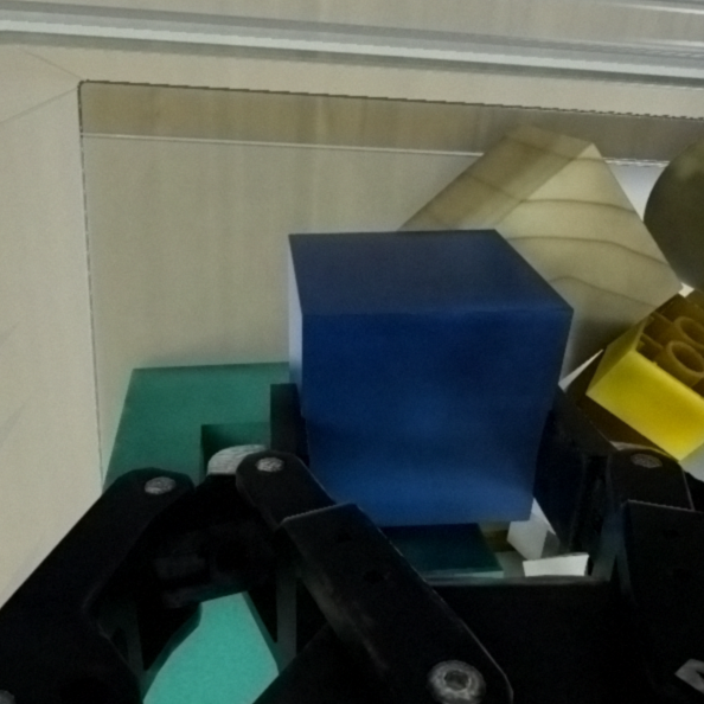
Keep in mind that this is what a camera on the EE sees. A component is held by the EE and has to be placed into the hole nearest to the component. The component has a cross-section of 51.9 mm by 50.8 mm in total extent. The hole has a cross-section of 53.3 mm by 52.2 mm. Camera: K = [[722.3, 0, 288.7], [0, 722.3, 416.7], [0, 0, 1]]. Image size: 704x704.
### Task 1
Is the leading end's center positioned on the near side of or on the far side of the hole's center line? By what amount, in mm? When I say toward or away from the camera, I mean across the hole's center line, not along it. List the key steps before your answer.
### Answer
Leading end at [396, 461], hole at [299, 465]
Gap along the axis ≈ 4.8 mm
Pushed straight in, it lands at [395, 477]
Its miss has a component of 8.5 px to the near side
Scale that way ≈ 2.0 px/mm
Offset = 8.5 / 2.0 = 4.2 mm
Answer: 4.2 mm to the near side

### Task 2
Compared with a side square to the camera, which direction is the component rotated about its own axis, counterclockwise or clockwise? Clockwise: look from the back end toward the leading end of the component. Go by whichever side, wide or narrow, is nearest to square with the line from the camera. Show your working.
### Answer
Across its leading end, its midline runs from [294, 465] to [496, 457]
Square to the camera, that would run from [296, 452] to [500, 471]
So it's rolled about 13° counterclockwise
Answer: counterclockwise

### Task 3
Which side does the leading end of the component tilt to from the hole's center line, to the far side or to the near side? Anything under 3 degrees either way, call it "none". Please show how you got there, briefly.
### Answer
If it were straight, the component would be seen about 59° from end-on
It's seen about 55° from end-on
Its back end leans 59 - 55 = 4° to the near side, so its leading end points to the far side
Answer: far side

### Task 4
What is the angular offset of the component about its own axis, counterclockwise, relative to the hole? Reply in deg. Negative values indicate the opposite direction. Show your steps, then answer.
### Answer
Across its leading end, its midline runs from [294, 465] to [496, 457]
Matched to the hole, that would run from [295, 467] to [495, 455]
So it's rolled about 2° clockwise
Answer: -2

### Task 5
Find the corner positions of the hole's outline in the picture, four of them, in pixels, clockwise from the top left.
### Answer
[200, 424], [378, 415], [422, 515], [197, 529]

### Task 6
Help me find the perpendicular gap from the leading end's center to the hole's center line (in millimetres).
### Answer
25.5

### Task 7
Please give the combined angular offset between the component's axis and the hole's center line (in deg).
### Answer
4
